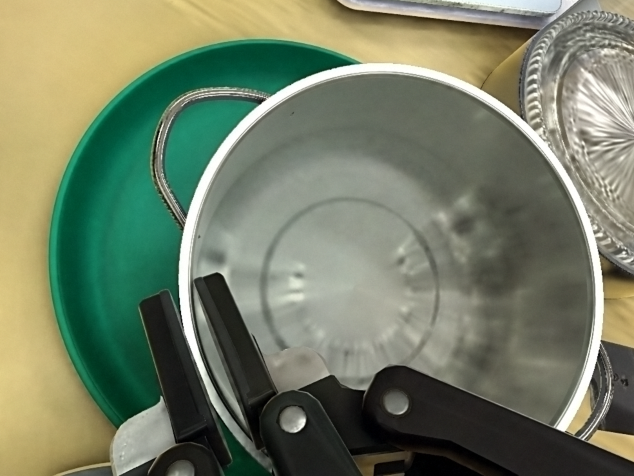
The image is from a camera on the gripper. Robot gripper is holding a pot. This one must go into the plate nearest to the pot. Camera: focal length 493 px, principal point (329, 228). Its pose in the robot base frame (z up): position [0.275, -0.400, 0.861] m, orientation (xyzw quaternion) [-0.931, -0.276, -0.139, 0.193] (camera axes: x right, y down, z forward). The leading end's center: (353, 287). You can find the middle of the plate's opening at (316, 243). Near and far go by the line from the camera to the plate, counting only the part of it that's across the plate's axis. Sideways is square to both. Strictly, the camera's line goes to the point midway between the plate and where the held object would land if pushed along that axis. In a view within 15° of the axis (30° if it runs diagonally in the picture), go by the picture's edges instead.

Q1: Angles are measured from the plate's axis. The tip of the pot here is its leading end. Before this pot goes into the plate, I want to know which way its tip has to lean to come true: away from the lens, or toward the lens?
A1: Toward the lens

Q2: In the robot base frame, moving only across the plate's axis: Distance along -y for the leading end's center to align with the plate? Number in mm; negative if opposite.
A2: -10.6

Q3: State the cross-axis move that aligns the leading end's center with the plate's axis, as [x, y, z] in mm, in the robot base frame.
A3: [-18.7, 10.6, 0.0]

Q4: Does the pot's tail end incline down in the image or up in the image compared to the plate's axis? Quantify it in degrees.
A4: 1 degree down

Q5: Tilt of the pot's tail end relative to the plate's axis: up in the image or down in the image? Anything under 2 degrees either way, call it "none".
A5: none

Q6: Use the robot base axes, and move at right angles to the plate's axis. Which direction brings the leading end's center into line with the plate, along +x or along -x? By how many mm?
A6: 18.7 mm -x

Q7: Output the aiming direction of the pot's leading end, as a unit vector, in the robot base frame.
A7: [0.05, 0.15, -0.99]
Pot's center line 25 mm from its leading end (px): (375, 281)
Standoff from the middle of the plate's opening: 9.7 mm
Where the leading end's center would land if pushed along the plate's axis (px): (343, 291)
